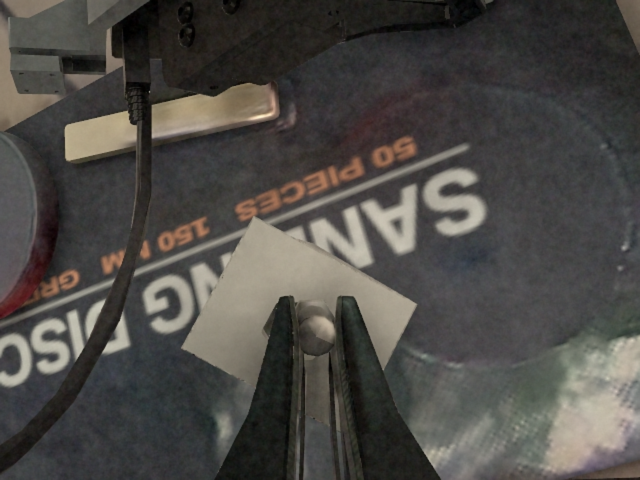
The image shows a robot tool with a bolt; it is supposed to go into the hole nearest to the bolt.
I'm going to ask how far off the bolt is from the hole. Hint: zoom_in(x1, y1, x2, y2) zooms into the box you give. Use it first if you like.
zoom_in(220, 270, 380, 430)
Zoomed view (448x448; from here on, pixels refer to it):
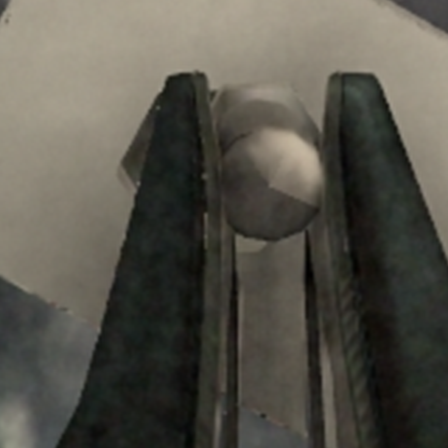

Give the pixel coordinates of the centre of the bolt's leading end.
(256, 138)

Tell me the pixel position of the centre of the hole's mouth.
(210, 171)

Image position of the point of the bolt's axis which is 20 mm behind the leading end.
(269, 178)

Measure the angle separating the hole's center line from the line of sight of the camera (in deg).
4.9°

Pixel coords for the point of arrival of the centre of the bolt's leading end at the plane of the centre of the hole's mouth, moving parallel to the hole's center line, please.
(252, 133)

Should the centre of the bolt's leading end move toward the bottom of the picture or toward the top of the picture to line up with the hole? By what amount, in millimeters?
Down, 3.5 mm

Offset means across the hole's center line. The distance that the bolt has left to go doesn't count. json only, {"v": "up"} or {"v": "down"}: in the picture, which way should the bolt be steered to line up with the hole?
{"v": "down"}

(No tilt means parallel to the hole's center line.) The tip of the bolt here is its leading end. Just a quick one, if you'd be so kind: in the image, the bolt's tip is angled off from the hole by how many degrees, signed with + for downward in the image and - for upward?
-5.5°

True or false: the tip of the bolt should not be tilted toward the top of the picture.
True

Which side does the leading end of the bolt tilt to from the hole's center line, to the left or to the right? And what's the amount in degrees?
Left, 0.1°
